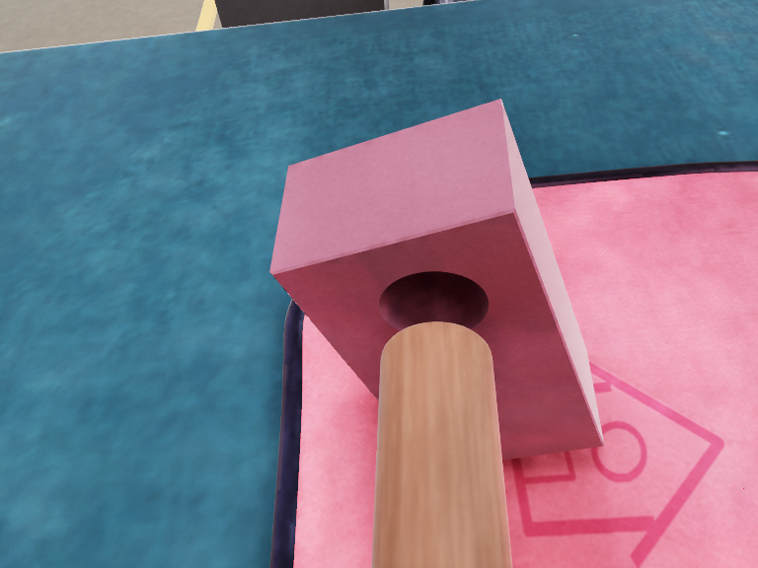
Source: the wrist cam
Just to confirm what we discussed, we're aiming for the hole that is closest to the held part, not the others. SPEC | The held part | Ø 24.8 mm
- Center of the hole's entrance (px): (433, 306)
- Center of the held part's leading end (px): (435, 351)
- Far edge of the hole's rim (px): (434, 337)
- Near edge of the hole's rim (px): (432, 271)
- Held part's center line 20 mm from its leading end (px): (437, 428)
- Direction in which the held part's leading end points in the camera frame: [0.04, -0.72, 0.69]
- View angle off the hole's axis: 53°
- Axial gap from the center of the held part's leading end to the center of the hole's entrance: 12.4 mm
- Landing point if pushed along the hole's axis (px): (435, 307)
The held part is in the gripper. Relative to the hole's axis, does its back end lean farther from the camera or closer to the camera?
Closer
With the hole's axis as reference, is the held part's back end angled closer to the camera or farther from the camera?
Closer
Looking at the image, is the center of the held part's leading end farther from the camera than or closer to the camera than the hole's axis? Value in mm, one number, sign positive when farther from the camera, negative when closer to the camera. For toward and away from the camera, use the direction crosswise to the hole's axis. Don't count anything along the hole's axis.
0.5
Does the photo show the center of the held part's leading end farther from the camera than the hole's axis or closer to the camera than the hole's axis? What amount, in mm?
0.5 mm farther
